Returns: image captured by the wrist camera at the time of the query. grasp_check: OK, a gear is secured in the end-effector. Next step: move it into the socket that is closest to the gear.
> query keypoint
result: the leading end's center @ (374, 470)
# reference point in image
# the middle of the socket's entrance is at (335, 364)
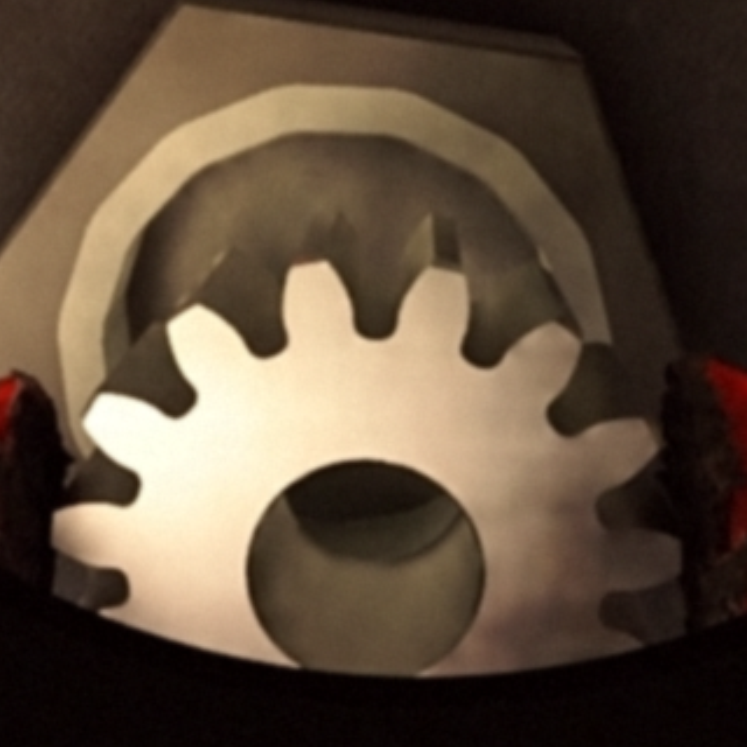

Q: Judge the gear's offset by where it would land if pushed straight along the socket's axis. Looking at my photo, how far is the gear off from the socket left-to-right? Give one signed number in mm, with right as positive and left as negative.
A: +3.8 mm
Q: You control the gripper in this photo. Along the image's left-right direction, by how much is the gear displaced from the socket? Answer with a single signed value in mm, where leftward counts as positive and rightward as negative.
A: -3.8 mm
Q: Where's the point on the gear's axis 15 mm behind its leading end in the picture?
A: (369, 526)
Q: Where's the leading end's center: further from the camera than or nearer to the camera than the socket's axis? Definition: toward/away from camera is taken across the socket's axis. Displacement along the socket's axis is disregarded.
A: Further
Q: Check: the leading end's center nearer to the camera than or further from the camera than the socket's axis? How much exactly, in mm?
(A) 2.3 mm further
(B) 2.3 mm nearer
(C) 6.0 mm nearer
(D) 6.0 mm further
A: A
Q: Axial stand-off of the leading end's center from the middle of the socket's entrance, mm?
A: 22.5 mm
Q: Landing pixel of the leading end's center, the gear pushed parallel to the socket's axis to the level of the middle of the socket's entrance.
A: (374, 390)
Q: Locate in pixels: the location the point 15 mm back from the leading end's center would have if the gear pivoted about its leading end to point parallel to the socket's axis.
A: (374, 539)
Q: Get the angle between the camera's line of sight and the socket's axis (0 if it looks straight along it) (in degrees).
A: 16°
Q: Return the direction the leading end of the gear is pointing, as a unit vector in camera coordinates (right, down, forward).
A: [0.01, -0.27, 0.96]
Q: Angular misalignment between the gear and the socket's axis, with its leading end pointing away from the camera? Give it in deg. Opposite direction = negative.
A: 4
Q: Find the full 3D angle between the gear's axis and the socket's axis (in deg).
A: 4°
